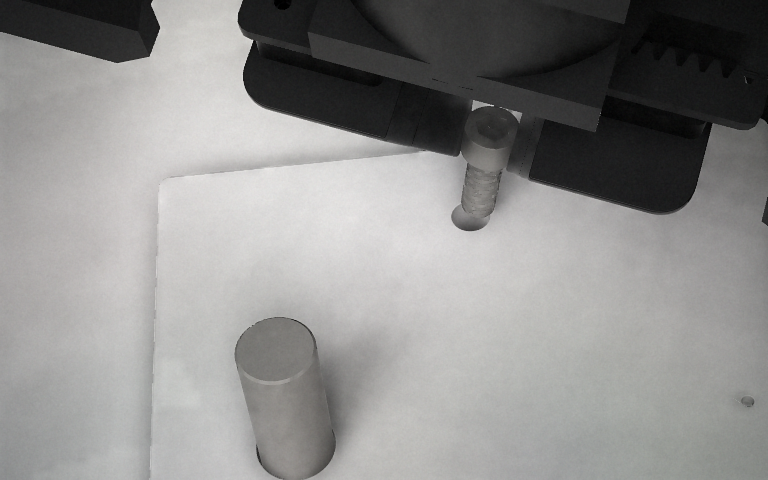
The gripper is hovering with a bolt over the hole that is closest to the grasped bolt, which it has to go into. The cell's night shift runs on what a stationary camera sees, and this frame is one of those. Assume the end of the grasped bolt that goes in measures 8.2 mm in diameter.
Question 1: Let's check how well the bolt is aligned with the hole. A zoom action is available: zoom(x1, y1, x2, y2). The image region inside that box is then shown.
zoom(400, 90, 580, 270)
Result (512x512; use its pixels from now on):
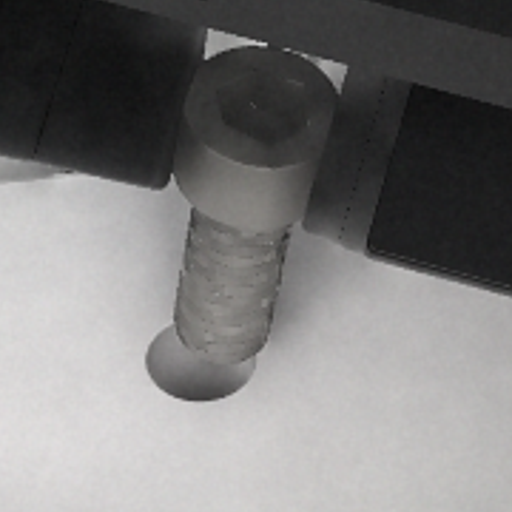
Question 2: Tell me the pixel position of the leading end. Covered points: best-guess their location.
(221,324)
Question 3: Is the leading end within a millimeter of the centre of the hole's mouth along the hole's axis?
Yes
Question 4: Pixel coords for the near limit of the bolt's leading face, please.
(222,364)
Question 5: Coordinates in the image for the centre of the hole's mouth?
(201,358)
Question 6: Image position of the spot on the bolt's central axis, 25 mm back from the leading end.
(257,131)
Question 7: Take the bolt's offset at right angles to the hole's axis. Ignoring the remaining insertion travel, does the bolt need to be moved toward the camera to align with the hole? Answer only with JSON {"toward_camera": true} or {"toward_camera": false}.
{"toward_camera": true}
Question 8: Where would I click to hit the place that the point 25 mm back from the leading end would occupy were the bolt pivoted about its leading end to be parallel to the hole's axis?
(213,119)
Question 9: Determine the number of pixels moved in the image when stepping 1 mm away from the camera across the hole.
9.2
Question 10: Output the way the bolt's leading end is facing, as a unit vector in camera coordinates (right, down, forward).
[-0.07, 0.59, 0.80]
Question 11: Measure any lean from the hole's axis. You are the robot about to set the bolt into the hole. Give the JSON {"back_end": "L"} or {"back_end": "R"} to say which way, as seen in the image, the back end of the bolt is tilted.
{"back_end": "R"}
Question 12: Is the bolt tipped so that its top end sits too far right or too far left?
right
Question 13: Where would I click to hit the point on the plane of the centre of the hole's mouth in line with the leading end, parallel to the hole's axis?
(221,329)
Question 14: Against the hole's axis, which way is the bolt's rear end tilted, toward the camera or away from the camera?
Toward
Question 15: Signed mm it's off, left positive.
-1.8 mm
